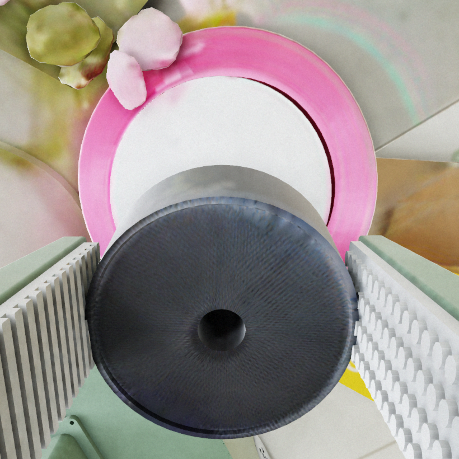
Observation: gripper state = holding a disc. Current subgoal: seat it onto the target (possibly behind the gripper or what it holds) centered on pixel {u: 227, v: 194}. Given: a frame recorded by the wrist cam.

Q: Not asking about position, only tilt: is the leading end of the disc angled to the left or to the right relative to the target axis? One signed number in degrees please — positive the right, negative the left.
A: 0

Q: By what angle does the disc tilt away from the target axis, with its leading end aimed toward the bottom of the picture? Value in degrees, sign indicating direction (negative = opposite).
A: -10

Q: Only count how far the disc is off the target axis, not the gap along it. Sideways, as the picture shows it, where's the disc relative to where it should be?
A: Too far left

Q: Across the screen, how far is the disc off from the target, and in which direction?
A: 1 mm to the left

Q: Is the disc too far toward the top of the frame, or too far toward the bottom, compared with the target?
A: Too far toward the bottom

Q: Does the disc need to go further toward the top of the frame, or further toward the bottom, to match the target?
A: Further toward the top

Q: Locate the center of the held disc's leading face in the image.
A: [222, 283]

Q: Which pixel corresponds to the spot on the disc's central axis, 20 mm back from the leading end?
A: [221, 325]

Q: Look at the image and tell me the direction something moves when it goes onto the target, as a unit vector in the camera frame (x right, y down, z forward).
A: [0.01, -0.37, 0.93]

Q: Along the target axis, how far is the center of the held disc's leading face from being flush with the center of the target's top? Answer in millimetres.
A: Unclear from nearly end-on: about 19 to 36 mm. A look from the side would settle it.

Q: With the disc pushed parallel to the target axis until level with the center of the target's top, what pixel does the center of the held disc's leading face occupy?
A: [222, 254]
